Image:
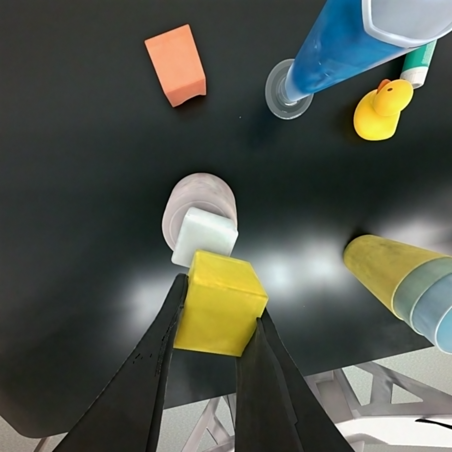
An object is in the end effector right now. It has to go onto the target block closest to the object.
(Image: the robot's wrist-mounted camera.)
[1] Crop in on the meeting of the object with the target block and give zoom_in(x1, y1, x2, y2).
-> zoom_in(120, 140, 310, 330)
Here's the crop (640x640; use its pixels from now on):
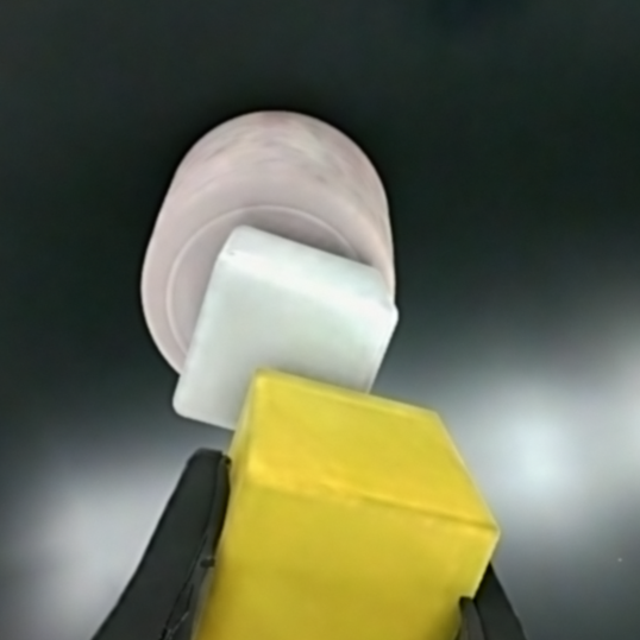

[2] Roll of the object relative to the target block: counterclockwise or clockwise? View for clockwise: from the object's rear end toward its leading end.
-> counterclockwise

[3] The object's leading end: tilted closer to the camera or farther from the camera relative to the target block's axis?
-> farther

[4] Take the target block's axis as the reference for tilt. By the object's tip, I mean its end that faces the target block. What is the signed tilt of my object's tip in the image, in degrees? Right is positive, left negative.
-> -2°

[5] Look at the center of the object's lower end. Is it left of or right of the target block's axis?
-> right

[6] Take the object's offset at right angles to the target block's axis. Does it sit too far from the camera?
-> Yes.

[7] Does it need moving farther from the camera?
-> No.

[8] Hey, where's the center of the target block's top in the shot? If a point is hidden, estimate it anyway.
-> (285, 366)

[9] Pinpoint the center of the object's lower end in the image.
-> (320, 472)

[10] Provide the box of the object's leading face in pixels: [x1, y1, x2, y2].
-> [203, 364, 437, 566]

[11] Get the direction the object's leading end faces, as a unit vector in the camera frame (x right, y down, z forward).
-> [-0.12, -0.27, 0.96]

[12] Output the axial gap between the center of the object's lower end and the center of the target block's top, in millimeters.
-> 3 mm

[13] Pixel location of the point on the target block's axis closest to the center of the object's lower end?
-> (284, 374)

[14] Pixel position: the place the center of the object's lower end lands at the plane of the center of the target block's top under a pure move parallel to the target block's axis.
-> (319, 462)
